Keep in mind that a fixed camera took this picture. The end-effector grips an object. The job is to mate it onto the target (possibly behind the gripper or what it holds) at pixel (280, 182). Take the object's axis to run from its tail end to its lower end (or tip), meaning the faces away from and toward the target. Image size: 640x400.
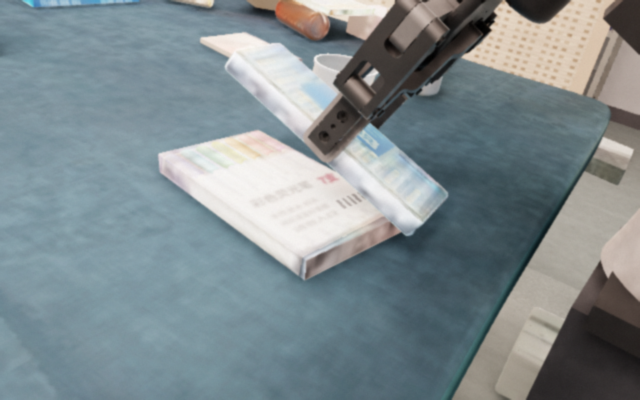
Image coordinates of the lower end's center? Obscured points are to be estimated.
(332, 141)

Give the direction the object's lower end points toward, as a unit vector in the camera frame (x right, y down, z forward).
[-0.53, 0.66, 0.52]

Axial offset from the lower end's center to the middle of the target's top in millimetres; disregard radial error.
32 mm

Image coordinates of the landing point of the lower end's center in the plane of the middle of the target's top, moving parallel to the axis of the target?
(323, 186)

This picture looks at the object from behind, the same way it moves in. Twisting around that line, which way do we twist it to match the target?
Clockwise.

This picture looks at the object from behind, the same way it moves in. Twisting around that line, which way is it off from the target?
Counterclockwise.

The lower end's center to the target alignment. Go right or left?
left

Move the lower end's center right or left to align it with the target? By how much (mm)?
left, 27 mm

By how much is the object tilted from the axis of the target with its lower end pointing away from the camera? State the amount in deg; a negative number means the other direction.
7

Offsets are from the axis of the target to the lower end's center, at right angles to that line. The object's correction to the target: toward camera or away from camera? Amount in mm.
Toward camera, 5 mm.

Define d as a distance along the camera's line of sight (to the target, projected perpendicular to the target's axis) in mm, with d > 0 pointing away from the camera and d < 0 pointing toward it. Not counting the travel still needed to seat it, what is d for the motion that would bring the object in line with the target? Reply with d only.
-5

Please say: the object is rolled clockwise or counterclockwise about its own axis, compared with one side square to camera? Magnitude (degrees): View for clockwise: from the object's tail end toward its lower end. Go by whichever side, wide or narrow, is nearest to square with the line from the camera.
clockwise, 11°
